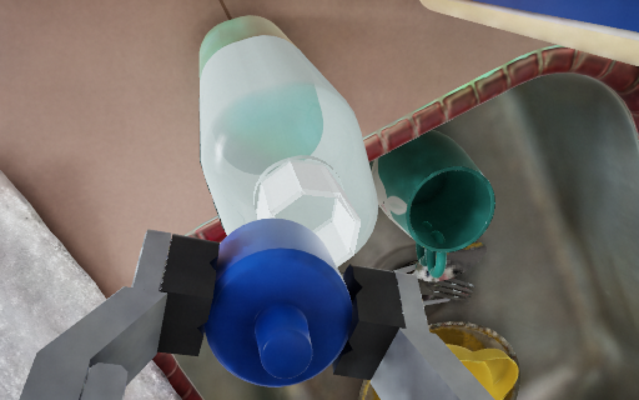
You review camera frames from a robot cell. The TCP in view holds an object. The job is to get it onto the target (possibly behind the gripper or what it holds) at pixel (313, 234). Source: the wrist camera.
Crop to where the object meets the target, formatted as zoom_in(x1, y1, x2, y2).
zoom_in(50, 10, 440, 400)
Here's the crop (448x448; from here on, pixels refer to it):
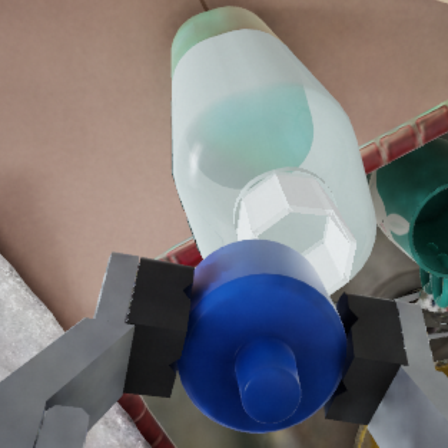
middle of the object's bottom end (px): (254, 307)
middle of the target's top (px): (301, 257)
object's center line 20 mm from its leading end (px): (262, 348)
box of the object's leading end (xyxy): [180, 237, 325, 374]
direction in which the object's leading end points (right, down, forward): [-0.14, -0.23, 0.96]
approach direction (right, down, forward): [-0.18, -0.37, 0.91]
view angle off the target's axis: 27.0 degrees
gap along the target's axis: 5.5 mm
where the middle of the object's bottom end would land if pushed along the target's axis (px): (251, 294)
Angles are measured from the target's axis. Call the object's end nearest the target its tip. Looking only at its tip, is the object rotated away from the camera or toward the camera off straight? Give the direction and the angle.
Away from the camera, 8.7°
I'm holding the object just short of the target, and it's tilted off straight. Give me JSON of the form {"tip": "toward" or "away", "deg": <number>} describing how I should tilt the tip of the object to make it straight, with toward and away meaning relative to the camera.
{"tip": "toward", "deg": 8.7}
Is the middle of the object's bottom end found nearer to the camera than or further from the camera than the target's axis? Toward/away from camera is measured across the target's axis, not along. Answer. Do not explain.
further
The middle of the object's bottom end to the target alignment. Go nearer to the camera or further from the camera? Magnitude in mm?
4.8 mm nearer
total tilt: 8.7 degrees
